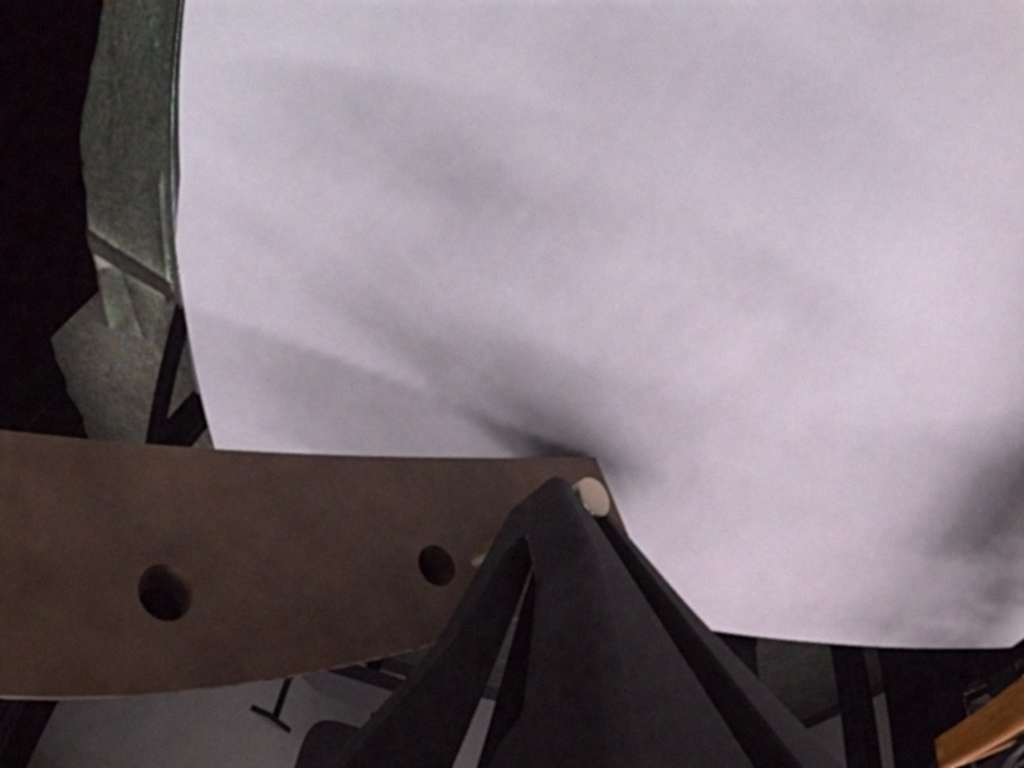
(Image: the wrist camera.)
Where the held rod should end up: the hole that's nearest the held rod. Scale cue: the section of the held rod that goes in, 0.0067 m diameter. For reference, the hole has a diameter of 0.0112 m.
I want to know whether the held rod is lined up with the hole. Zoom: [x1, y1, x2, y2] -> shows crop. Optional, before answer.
[390, 520, 520, 650]
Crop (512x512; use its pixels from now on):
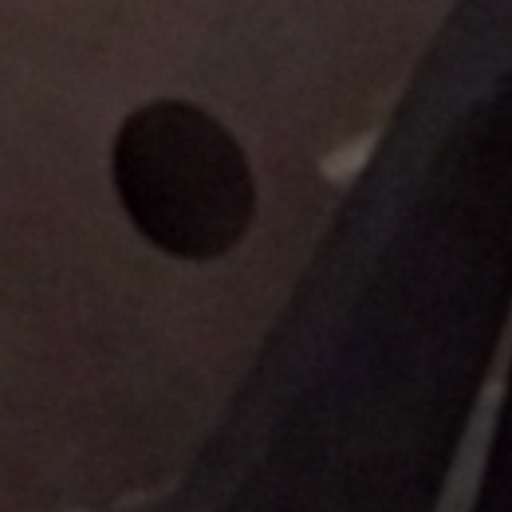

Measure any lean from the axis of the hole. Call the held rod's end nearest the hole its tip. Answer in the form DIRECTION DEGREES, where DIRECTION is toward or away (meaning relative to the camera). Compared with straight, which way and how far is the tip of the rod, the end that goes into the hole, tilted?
away 5

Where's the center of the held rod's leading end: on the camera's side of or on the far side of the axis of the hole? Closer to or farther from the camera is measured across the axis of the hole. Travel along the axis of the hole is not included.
Far side

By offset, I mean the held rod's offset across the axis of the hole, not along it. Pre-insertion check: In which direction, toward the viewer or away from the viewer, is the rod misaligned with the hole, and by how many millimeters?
Away from the viewer, 2.9 mm

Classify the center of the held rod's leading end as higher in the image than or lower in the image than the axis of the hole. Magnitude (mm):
Lower, 3.0 mm

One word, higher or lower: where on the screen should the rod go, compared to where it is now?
higher
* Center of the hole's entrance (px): (185, 179)
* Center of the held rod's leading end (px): (346, 151)
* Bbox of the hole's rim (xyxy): [110, 97, 256, 262]
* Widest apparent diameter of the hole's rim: 172 px
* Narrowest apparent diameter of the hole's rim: 133 px
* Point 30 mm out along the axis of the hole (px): (489, 17)
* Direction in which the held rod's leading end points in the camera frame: [-0.59, 0.53, 0.61]
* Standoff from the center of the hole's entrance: 11.7 mm
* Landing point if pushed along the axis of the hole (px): (238, 204)
